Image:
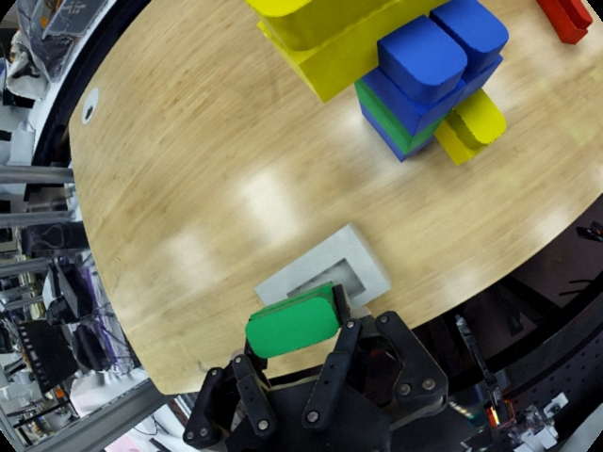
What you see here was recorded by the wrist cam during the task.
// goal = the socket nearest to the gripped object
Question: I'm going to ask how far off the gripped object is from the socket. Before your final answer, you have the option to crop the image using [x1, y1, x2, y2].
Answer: [220, 190, 420, 390]
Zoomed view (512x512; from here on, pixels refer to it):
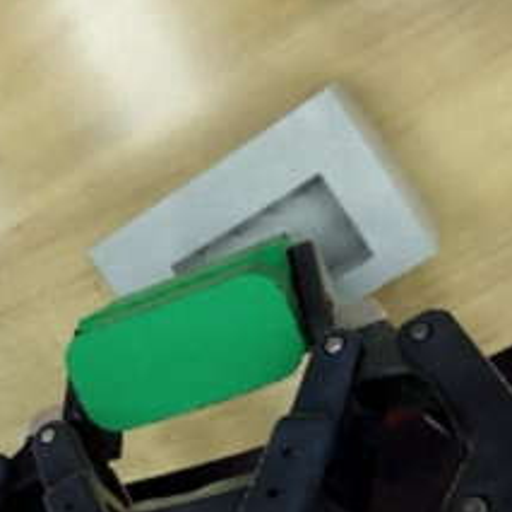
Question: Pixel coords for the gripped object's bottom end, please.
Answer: (217, 309)
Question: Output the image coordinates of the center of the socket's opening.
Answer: (268, 262)
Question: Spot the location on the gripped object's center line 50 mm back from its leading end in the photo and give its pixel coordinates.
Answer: (186, 349)
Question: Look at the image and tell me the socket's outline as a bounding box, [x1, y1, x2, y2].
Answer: [169, 172, 375, 341]
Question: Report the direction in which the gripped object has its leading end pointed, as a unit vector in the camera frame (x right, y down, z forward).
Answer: [0.17, 0.12, 0.98]
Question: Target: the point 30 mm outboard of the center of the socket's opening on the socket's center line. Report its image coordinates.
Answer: (245, 295)
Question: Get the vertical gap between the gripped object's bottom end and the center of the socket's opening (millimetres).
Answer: 17.7 mm
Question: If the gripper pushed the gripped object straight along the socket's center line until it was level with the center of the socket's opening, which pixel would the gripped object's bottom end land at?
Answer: (232, 290)
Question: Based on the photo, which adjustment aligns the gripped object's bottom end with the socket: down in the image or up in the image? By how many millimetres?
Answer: Up, 11.8 mm
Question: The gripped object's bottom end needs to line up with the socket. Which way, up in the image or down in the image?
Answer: Up
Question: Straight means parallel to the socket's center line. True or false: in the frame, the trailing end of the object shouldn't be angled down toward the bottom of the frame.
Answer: False
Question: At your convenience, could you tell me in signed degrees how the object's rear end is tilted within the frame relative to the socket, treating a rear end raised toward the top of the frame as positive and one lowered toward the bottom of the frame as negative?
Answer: +12°
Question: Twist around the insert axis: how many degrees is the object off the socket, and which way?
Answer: 10°, clockwise
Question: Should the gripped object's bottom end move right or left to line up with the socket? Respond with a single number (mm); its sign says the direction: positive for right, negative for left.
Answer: 12.7
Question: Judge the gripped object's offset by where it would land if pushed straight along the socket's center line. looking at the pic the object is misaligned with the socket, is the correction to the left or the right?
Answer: to the right
